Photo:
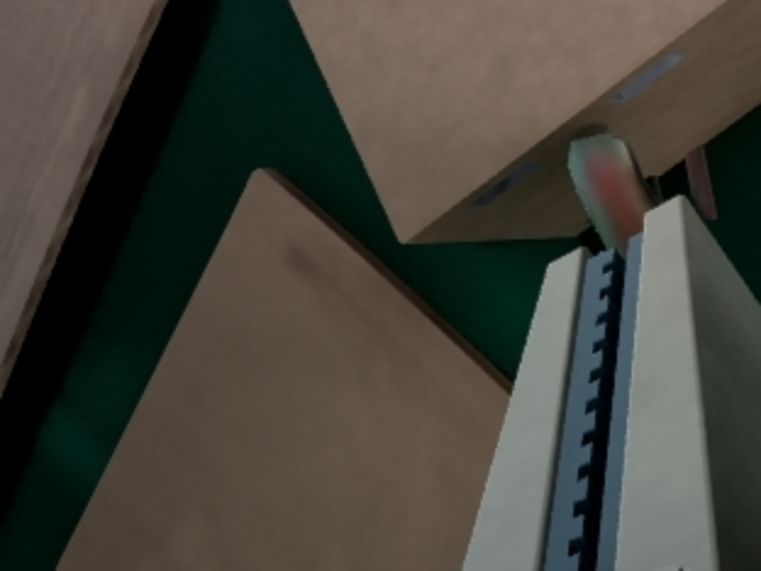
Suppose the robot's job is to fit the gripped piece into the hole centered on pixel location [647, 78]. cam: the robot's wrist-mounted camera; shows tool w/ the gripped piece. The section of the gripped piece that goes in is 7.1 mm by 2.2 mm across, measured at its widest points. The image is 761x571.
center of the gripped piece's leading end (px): (584, 135)
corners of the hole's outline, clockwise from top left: (610, 99), (669, 54), (683, 57), (625, 100)
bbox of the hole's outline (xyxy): [610, 54, 683, 100]
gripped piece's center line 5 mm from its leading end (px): (607, 178)
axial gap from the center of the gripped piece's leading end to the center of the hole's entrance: 0.13 cm
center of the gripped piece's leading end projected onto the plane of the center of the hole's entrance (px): (578, 124)
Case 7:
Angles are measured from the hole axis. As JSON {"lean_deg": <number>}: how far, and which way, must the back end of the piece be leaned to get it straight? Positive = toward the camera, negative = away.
{"lean_deg": 8}
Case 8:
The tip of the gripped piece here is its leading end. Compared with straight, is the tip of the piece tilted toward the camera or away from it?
The tip is tilted 8° toward the camera.
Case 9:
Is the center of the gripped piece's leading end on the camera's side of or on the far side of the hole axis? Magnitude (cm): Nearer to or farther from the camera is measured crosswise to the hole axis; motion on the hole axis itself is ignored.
far side, 0.28 cm
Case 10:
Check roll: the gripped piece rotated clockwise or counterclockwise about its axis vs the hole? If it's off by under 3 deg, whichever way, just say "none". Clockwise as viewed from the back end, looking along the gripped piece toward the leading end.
clockwise
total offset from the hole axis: 0.87 cm
